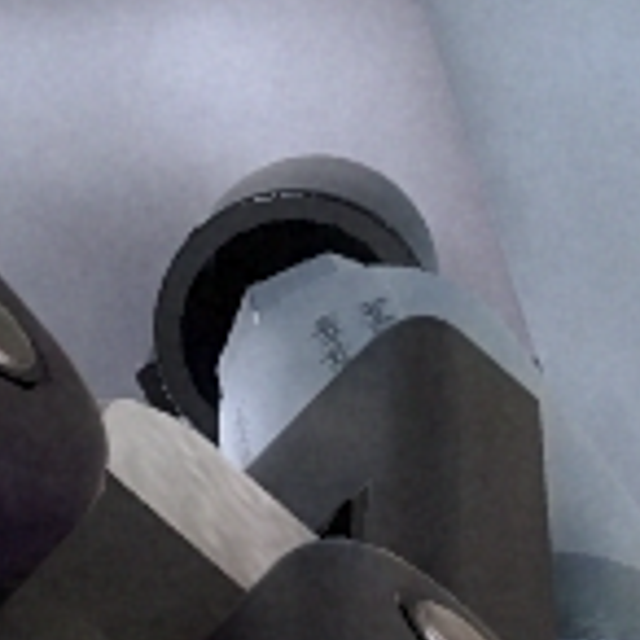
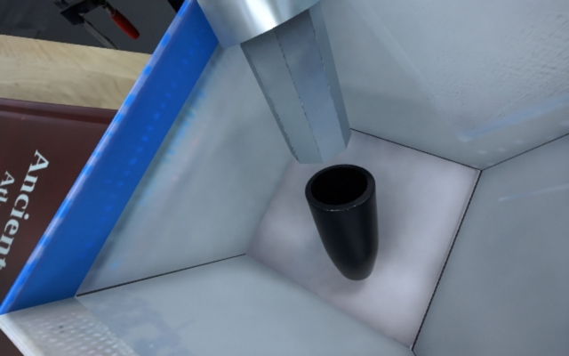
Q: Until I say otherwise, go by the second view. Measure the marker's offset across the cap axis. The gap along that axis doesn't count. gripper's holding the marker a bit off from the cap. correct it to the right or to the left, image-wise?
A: to the right
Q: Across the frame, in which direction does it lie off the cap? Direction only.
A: left
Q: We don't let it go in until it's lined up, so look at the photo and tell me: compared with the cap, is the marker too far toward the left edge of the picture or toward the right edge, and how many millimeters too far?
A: Toward the left edge, 2 mm
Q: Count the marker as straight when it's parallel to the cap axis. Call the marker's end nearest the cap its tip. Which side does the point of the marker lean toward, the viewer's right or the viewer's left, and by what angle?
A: The viewer's right, 5°
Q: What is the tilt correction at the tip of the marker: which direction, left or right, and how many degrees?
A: Left, 5°
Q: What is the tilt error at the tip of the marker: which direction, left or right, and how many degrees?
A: Right, 5°
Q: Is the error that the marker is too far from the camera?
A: No
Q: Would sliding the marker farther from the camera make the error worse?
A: No
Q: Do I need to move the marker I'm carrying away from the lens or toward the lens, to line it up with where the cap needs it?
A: I need to move it away from the lens.
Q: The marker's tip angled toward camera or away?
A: away
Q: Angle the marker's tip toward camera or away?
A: toward
